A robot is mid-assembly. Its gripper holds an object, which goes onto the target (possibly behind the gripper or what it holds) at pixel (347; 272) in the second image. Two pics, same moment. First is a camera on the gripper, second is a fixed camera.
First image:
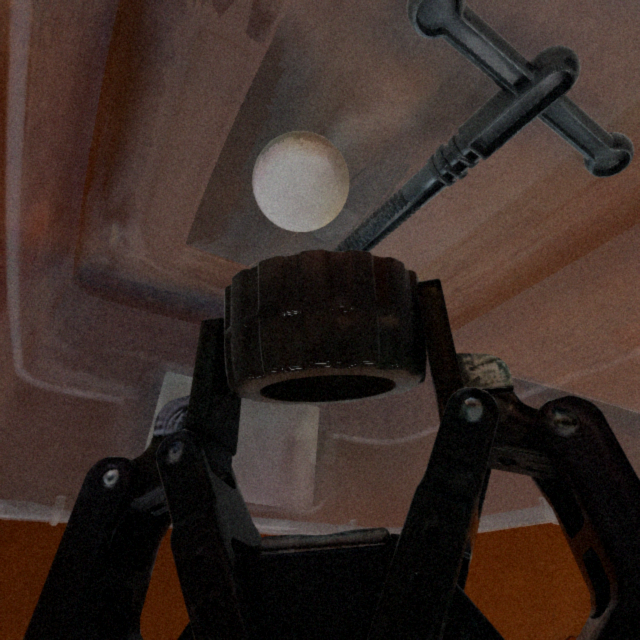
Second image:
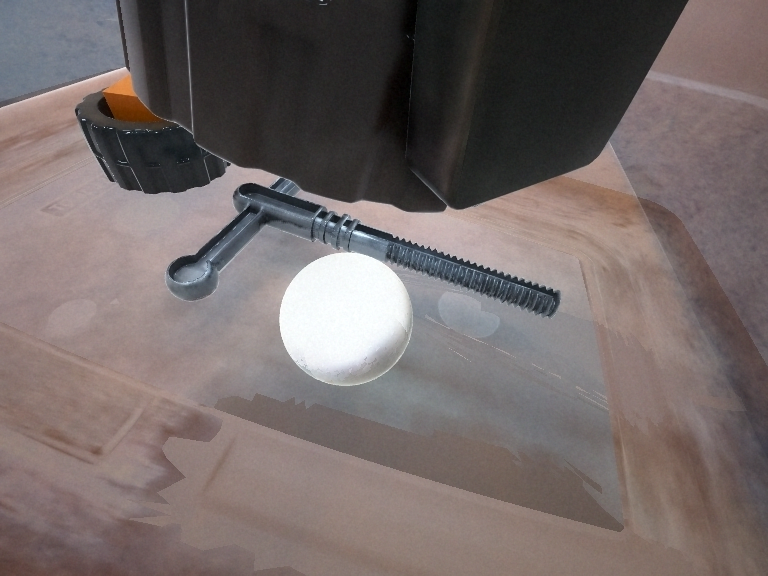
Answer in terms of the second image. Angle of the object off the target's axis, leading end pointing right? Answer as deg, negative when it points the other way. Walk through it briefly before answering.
Leading end at (341, 116)
10 mm back along its center line: (355, 51)
If it were straight, that would be at (340, 49)
The difference has a component of 15.1 px right
At about 6.39 px/mm, that's 15.1 / 6.39 = 2.4 mm
Its rear end leans asin(2.4 / 10) = 14° that way, so its leading end points left
Final answer: -14

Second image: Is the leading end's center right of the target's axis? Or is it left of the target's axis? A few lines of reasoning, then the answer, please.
Leading end at (341, 116), target at (347, 272)
Gap along the axis ≈ 33.7 mm
Pushed straight on, it lands at (343, 256)
Its miss has a component of 3.9 px left
Scale that way ≈ 4.07 px/mm
Offset = 3.9 / 4.07 = 1.0 mm
Final answer: left

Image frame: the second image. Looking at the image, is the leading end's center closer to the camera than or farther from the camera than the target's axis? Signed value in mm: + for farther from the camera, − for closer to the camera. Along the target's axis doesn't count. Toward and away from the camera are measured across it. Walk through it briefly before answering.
The second image: leading end at (341, 116), target at (347, 272)
The first image: leading end at (322, 292), target at (302, 217)
Let g be the gap along the axis, d the offset away from the second image's camera, and s the offset to the right in the second image
s ≈ -1.0 mm
In the second image it looks 27.8 mm out along the axis: 0.71 g + 0.7 d + 0.01 s = 27.8
In the first image it looks 5.6 mm across the axis (right is positive): 0.99 d - 0.15 s = 5.6
Solving: g = 33.7 mm, d = 5.5 mm
Final answer: 5.5

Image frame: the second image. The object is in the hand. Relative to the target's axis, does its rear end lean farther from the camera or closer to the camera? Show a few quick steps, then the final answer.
If it were straight, the object would be seen about 70° from end-on
It's seen about 73° from end-on
Its rear end leans 73 - 70 = 3° farther from the camera, so its leading end points closer to the camera
Final answer: farther
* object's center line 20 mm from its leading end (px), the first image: (325, 352)
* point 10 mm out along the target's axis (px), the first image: (302, 237)
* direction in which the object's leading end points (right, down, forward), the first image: [-0.05, -0.94, 0.33]
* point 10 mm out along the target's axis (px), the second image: (347, 240)
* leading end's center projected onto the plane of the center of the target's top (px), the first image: (317, 216)
